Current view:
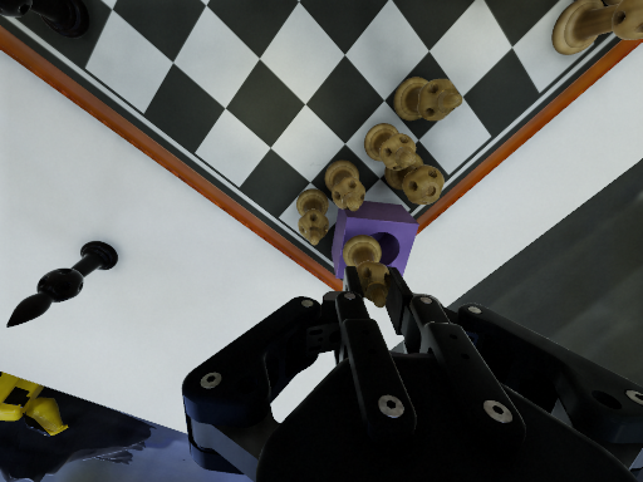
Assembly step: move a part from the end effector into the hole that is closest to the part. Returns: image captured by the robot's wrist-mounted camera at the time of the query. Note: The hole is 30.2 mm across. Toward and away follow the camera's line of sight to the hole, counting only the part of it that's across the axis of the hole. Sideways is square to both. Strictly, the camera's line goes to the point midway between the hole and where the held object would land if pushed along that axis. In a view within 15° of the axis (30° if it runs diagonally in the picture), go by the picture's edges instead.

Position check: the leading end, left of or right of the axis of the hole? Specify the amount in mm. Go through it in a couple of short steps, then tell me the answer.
Leading end at [361, 251], hole at [379, 250]
Gap along the axis ≈ 5.5 mm
Pushed straight in, it lands at [359, 248]
Its miss has a component of 17.1 px left
Scale that way ≈ 1.37 px/mm
Offset = 17.1 / 1.37 = 12.5 mm
Answer: 12.5 mm left

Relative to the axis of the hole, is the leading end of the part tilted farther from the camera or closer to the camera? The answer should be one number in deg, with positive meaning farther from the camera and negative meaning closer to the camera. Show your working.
Leading end at [361, 251]
50 mm back along its center line: [373, 285]
If it were straight, that would be at [377, 296]
The difference has a component of 10.2 px closer to the camera
At about 1.44 px/mm, that's 10.2 / 1.44 = 7.1 mm
Its tail end leans asin(7.1 / 50) = 8° that way, so its leading end points farther from the camera
Answer: 8

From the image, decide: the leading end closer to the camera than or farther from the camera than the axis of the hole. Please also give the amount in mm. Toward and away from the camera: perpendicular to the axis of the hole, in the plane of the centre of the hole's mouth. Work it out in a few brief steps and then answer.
Leading end at [361, 251], hole at [379, 250]
Gap along the axis ≈ 5.5 mm
Pushed straight in, it lands at [359, 248]
Its miss has a component of 9.7 px closer to the camera
Scale that way ≈ 1.16 px/mm
Offset = 9.7 / 1.16 = 8.4 mm
Answer: 8.4 mm closer

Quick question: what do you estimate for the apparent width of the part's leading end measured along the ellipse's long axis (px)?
38

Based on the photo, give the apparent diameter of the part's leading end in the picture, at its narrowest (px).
34

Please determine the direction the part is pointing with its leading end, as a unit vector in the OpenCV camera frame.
[0.00, -0.34, 0.94]

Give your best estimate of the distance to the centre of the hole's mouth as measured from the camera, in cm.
20.8 cm

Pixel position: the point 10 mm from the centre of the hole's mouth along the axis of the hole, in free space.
[383, 257]

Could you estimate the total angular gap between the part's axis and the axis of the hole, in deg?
8
